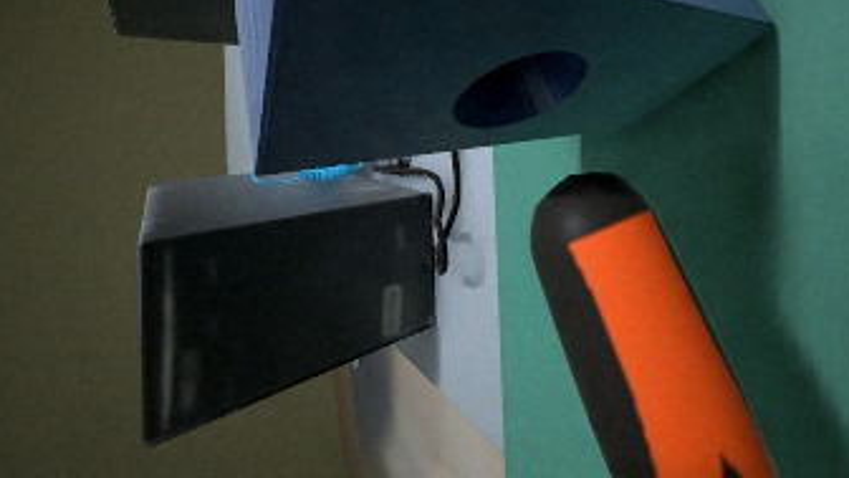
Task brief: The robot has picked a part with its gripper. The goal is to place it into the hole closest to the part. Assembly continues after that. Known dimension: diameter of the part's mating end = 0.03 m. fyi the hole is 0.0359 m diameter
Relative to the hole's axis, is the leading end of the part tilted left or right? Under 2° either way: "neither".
neither
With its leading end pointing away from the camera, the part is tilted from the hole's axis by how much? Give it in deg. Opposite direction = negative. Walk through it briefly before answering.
Leading end at (568, 175)
50 mm back along its center line: (668, 411)
If it were straight, that would be at (670, 416)
The difference has a component of 5.6 px away from the camera
At about 2.17 px/mm, that's 5.6 / 2.17 = 2.6 mm
Its back end leans asin(2.6 / 50) = 3° that way, so its leading end points toward the camera
So: -3
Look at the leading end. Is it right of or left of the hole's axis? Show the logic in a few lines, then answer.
Leading end at (568, 175), hole at (522, 94)
Gap along the axis ≈ 23.5 mm
Pushed straight in, it lands at (532, 90)
Its miss has a component of 11.0 px right
Scale that way ≈ 3.93 px/mm
Offset = 11.0 / 3.93 = 2.8 mm
So: Right
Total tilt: 3°
